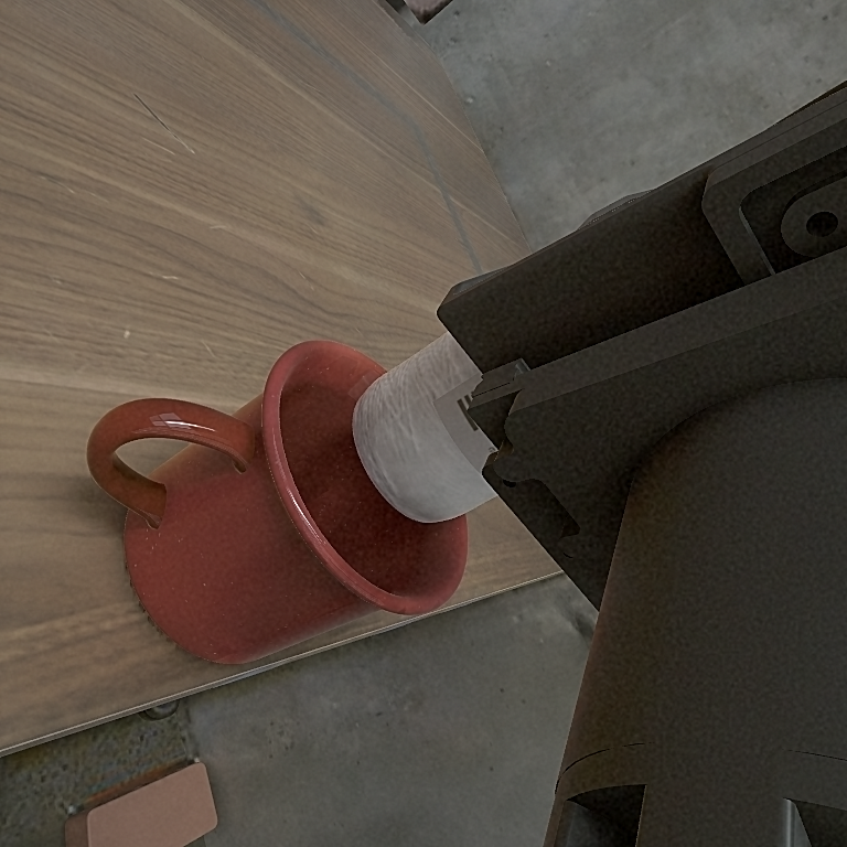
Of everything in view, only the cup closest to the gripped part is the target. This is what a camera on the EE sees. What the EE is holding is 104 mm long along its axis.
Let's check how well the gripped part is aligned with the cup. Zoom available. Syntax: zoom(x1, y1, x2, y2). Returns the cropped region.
zoom(70, 180, 540, 650)
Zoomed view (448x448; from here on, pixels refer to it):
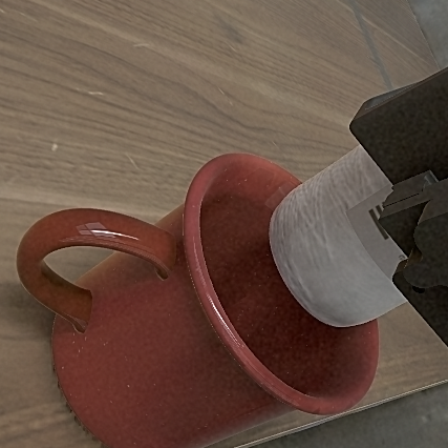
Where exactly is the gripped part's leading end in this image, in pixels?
[307, 269]
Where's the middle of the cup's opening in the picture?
[298, 273]
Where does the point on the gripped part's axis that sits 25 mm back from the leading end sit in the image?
[367, 233]
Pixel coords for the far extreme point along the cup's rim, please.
[348, 245]
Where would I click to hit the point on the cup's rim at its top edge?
[236, 160]
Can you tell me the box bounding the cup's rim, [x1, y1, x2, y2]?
[201, 160, 375, 398]
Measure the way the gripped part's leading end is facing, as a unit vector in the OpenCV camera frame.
[-0.79, 0.48, 0.39]
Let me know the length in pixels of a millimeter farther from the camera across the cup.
1.6
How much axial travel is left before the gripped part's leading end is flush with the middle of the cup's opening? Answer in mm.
3.4 mm
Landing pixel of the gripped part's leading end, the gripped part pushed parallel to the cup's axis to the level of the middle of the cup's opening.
[299, 273]
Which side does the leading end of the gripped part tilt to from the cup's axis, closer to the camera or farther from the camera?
closer
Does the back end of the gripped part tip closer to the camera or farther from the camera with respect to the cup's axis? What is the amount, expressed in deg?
farther, 4 degrees
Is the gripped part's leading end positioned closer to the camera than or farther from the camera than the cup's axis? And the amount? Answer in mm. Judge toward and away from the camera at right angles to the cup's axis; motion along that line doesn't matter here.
farther, 0.6 mm
